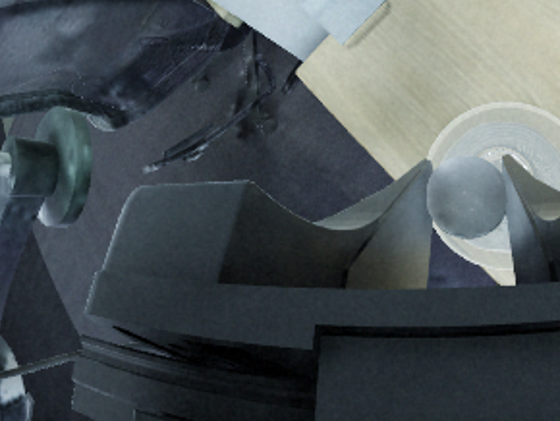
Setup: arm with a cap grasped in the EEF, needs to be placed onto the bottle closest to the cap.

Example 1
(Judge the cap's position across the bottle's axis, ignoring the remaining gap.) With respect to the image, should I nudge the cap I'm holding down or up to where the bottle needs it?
up
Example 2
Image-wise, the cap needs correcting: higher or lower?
Higher
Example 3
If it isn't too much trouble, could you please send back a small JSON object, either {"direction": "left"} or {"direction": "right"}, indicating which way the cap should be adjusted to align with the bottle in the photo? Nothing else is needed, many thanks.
{"direction": "right"}
